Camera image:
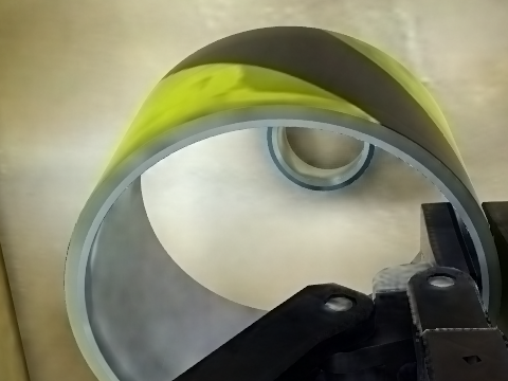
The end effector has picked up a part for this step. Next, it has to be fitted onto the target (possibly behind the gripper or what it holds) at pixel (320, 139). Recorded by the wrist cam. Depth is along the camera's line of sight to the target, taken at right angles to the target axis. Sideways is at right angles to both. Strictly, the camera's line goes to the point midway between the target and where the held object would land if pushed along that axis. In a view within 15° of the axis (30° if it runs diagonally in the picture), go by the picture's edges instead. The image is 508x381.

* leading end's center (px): (293, 190)
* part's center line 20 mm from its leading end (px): (291, 228)
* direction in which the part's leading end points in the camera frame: [-0.04, -0.46, 0.89]
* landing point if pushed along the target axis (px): (319, 144)
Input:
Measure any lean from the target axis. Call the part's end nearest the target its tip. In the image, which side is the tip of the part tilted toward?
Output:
Left
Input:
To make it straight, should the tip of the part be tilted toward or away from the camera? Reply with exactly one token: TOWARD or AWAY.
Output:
AWAY
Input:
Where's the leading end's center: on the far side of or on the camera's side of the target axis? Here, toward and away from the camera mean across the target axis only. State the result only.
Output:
far side
